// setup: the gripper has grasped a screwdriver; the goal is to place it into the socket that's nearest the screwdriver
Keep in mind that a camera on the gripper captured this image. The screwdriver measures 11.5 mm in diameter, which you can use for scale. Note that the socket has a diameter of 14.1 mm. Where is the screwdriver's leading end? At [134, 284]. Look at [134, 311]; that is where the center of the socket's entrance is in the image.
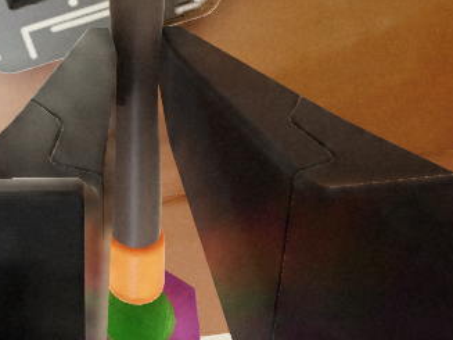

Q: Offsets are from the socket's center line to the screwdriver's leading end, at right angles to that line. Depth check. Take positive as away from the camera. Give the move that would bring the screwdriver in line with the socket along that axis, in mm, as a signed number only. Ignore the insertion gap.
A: -4.1

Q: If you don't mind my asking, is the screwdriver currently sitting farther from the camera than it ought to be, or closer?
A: farther

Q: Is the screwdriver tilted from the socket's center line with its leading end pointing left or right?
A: right

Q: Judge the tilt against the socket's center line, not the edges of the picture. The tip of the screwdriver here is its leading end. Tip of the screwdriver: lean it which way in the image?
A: Left

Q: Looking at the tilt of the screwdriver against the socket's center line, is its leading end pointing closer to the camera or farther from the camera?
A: closer

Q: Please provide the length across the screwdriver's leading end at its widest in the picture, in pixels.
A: 59

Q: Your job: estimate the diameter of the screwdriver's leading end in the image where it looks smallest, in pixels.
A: 45

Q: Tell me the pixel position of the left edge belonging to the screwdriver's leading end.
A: [106, 279]

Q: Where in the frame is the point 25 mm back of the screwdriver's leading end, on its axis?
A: [135, 172]

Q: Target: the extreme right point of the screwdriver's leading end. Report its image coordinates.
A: [164, 289]

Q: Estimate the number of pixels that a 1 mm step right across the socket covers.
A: 5.3

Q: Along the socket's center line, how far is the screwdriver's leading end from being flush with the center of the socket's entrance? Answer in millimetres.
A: 2.1 mm

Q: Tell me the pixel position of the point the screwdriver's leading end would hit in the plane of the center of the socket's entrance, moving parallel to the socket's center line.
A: [134, 292]

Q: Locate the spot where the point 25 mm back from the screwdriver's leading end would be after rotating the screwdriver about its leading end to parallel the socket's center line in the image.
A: [145, 185]

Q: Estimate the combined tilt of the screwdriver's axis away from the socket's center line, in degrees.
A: 9
